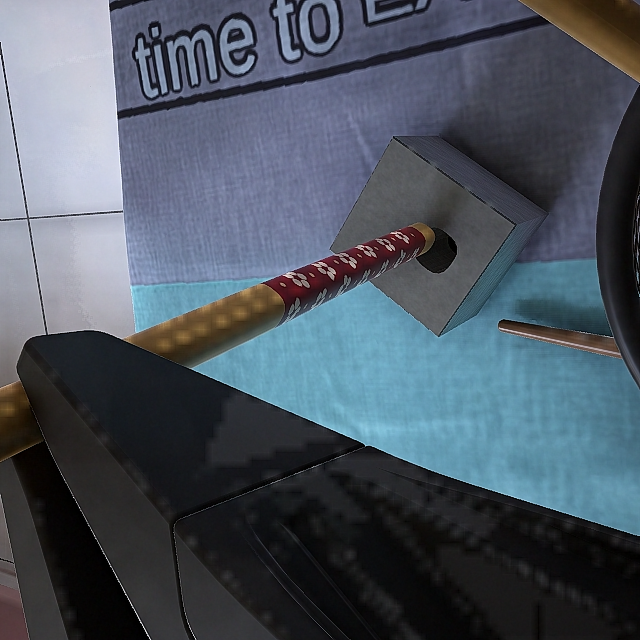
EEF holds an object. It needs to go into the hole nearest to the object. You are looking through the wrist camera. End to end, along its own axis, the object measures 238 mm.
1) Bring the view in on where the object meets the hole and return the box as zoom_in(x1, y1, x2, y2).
zoom_in(370, 170, 490, 290)
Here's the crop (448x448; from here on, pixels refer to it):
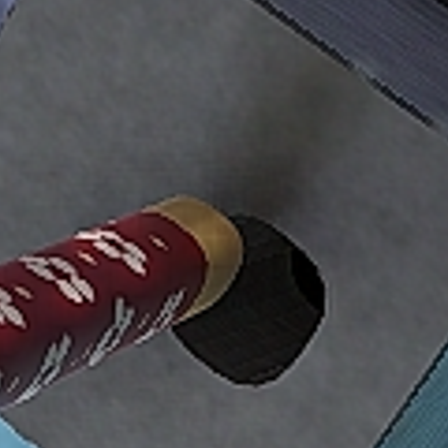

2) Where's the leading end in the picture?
[193, 251]

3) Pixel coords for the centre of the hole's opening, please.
[243, 300]

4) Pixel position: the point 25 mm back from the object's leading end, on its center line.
[68, 306]

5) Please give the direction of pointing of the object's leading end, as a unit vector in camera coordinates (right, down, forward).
[0.44, -0.24, 0.86]

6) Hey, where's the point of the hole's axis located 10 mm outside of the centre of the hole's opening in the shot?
[188, 319]

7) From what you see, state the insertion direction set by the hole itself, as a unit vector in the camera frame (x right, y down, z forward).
[0.52, -0.21, 0.83]

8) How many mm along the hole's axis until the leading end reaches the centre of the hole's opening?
3.2 mm

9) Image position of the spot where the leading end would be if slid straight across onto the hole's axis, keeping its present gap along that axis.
[226, 306]

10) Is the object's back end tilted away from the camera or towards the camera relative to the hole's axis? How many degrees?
Towards, 4°

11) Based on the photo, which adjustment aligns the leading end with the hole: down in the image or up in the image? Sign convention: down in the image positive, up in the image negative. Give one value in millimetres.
4.5

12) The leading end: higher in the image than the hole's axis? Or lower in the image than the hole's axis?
Higher

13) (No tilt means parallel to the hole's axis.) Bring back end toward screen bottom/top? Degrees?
Toward screen top, 3°

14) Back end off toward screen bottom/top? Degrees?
Toward screen bottom, 3°

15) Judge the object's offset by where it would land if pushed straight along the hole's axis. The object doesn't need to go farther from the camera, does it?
No, it doesn't.

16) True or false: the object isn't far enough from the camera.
False

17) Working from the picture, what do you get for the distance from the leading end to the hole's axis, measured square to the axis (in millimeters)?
4.7 mm
